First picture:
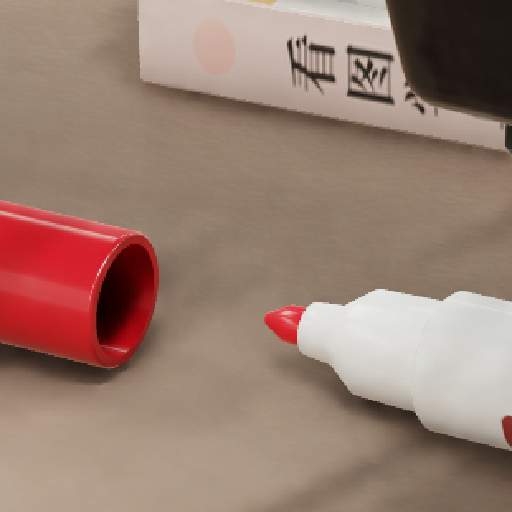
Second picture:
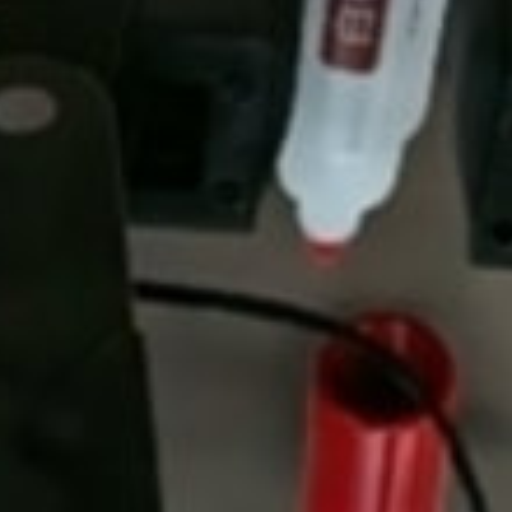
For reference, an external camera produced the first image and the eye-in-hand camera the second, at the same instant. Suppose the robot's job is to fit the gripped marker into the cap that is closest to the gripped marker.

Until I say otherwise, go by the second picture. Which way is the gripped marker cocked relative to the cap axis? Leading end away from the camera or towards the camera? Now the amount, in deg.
away, 1.8°
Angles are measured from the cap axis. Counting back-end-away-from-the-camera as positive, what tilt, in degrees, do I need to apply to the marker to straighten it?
1.8 degrees
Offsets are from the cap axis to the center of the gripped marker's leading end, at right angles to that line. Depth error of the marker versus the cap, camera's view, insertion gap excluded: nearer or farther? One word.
farther
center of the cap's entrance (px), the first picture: (125, 300)
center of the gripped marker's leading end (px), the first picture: (268, 318)
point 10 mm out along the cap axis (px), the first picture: (199, 318)
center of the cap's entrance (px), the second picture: (384, 368)
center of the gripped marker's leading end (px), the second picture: (323, 256)
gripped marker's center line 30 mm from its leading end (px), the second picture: (353, 57)
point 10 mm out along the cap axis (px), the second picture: (390, 307)
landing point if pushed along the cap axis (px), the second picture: (317, 348)
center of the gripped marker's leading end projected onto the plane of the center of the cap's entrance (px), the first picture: (158, 293)
